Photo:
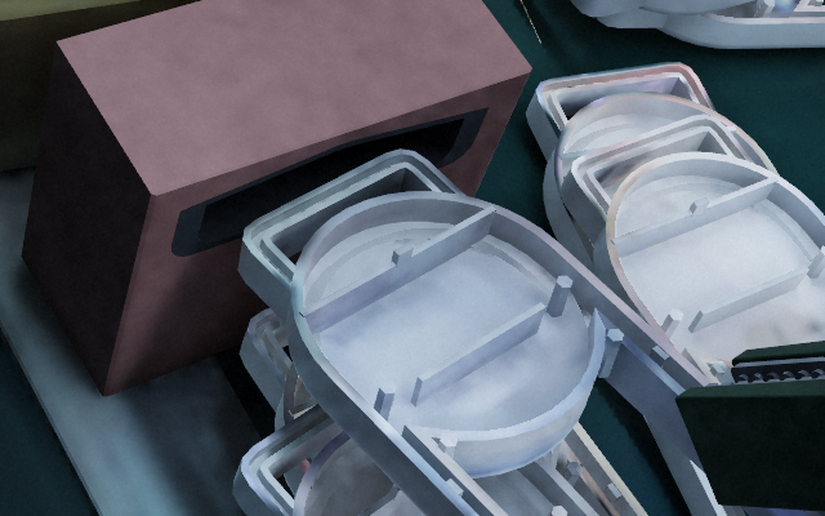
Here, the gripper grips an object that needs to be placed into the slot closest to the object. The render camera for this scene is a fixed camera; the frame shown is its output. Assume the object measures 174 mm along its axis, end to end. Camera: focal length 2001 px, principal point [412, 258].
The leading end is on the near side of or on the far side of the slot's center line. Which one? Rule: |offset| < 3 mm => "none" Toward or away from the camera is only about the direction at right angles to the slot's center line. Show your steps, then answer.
Leading end at [318, 202], slot at [334, 176]
Gap along the axis ≈ 5.0 mm
Pushed straight in, it lands at [307, 184]
Its miss has a component of 8.5 px to the near side
Scale that way ≈ 2.12 px/mm
Offset = 8.5 / 2.12 = 4.0 mm
=> near side

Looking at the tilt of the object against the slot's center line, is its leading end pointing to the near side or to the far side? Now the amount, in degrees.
far side, 2°

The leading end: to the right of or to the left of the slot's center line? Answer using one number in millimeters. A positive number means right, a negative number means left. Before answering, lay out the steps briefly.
Leading end at [318, 202], slot at [334, 176]
Gap along the axis ≈ 5.0 mm
Pushed straight in, it lands at [307, 184]
Its miss has a component of 27.5 px left
Scale that way ≈ 4.73 px/mm
Offset = 27.5 / 4.73 = 5.8 mm
=> -5.8
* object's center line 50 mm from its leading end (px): [478, 357]
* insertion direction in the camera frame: [-0.52, -0.76, 0.40]
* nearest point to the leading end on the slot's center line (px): [346, 194]
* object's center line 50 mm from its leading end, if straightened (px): [443, 390]
